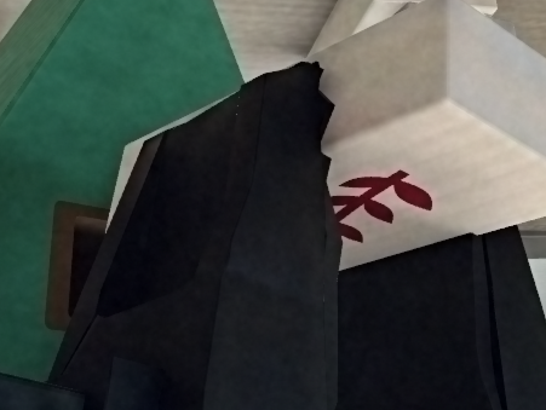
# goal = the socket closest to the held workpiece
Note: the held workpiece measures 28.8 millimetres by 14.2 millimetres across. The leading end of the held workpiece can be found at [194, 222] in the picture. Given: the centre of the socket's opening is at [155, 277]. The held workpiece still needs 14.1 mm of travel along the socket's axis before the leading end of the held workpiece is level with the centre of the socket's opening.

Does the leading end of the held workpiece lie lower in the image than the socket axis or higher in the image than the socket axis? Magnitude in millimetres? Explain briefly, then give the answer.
Leading end at [194, 222], socket at [155, 277]
Gap along the axis ≈ 14.1 mm
Pushed straight in, it lands at [140, 245]
Its miss has a component of 35.5 px up in the image
Scale that way ≈ 6.55 px/mm
Offset = 35.5 / 6.55 = 5.4 mm
Answer: higher, 5.4 mm

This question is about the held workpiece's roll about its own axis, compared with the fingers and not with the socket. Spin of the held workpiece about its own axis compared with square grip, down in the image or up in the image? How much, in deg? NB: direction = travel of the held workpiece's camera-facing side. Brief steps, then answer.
Across its leading end, its midline runs from [186, 269] to [201, 178]
Square in the fingers, that would run from [187, 269] to [200, 177]
So it's rolled about 2° up in the image
Answer: up, 2°

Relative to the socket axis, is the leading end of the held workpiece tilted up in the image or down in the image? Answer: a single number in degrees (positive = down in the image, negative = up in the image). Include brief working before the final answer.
Leading end at [194, 222]
50 mm back along its center line: [456, 123]
If it were straight, that would be at [450, 112]
The difference has a component of 12.7 px down in the image
At about 8.72 px/mm, that's 12.7 / 8.72 = 1.5 mm
Its rear end leans asin(1.5 / 50) = 2° that way, so its leading end points up in the image
Answer: -2

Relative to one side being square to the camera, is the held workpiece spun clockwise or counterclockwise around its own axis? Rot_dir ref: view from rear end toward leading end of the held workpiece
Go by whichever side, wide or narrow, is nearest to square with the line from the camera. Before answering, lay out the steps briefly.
Across its leading end, its midline runs from [186, 269] to [201, 178]
Square to the camera, that would run from [209, 268] to [179, 176]
So it's rolled about 35° clockwise
Answer: clockwise

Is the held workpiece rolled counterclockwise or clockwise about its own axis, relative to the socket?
clockwise

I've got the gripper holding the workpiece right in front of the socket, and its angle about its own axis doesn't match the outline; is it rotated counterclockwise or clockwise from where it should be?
It's rotated 10° clockwise from where it should be.

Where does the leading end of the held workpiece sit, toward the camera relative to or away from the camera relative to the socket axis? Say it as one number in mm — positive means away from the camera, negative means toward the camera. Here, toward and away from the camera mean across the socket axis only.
-0.8

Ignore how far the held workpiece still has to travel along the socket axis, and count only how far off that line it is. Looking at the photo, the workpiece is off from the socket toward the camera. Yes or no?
Yes
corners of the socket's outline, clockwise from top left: [75, 215], [229, 242], [230, 335], [67, 318]
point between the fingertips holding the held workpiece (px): [335, 146]
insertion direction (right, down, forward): [-0.68, 0.42, 0.60]
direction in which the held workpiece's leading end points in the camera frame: [-0.70, 0.39, 0.60]
